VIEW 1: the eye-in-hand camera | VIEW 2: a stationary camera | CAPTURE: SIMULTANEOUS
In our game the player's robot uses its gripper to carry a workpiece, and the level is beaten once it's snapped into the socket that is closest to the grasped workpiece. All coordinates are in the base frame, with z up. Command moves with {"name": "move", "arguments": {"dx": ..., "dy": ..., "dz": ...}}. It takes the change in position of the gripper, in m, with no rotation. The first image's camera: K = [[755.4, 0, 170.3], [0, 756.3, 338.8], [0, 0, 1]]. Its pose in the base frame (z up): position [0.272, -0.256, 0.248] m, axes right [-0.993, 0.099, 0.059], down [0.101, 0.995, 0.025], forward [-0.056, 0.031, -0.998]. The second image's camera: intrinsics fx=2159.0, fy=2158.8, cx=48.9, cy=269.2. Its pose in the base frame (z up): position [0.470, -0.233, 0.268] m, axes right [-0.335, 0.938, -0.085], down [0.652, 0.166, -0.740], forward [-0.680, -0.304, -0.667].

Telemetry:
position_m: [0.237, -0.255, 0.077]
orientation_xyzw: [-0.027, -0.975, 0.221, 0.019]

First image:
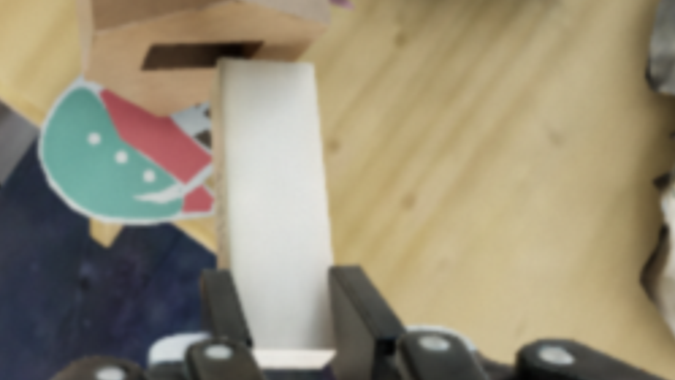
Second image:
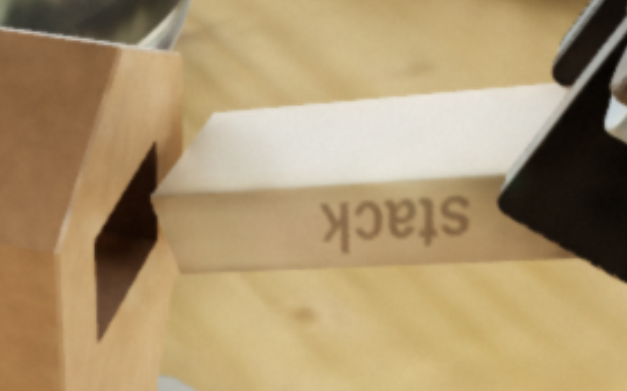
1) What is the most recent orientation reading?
[-0.027, -0.975, 0.221, 0.019]
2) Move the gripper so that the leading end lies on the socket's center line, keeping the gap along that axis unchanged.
{"name": "move", "arguments": {"dx": 0.015, "dy": 0.000, "dz": 0.002}}
